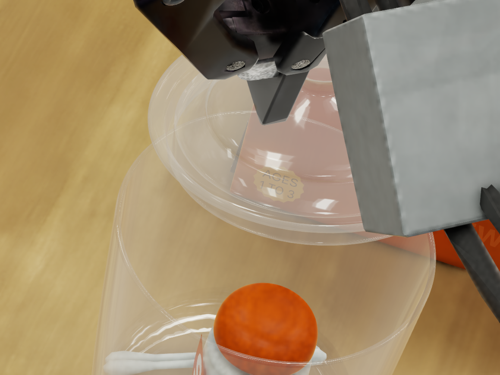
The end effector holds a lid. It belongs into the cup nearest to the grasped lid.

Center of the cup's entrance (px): (277, 231)
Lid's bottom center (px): (318, 146)
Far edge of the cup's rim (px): (311, 122)
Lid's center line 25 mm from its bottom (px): (322, 73)
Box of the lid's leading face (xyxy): [166, 57, 470, 247]
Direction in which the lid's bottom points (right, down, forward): [-0.02, 0.78, 0.63]
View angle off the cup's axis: 41°
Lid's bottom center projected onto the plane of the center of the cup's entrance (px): (307, 180)
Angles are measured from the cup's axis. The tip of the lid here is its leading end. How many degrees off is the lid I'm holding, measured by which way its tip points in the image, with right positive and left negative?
11°
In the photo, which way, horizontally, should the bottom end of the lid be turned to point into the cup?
Left
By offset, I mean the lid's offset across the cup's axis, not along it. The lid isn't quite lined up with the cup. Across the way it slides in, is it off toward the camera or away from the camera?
away
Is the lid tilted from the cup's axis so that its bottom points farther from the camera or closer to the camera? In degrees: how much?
Closer, 8°
